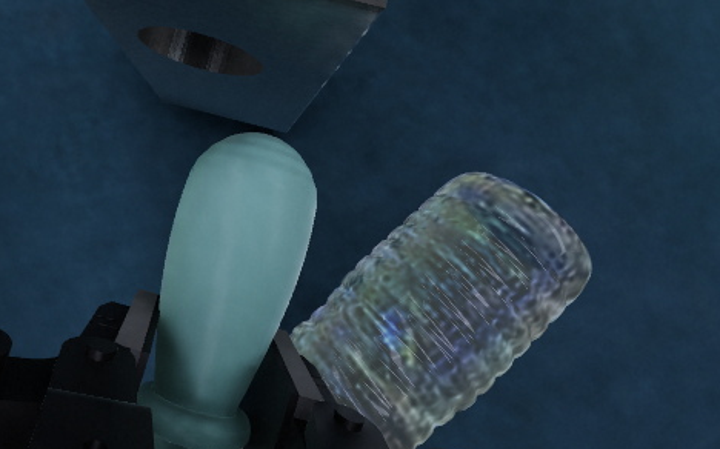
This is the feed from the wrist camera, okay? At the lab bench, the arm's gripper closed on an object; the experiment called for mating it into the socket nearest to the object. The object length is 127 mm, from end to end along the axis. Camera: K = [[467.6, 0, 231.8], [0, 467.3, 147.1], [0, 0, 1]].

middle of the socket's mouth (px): (200, 53)
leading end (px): (267, 136)
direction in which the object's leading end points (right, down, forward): [0.26, -0.93, 0.24]
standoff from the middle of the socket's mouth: 16.9 mm
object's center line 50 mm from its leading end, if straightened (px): (216, 333)
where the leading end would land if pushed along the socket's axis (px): (283, 73)
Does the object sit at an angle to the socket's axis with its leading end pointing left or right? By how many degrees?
right, 1°
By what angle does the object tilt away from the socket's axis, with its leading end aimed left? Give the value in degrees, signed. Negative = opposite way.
-1
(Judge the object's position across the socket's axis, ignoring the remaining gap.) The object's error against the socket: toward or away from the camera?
Toward
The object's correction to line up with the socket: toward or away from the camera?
Away
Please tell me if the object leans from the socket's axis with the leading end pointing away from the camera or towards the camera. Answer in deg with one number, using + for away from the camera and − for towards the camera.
8
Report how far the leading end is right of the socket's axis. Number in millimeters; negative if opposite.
22.0
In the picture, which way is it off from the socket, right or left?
right
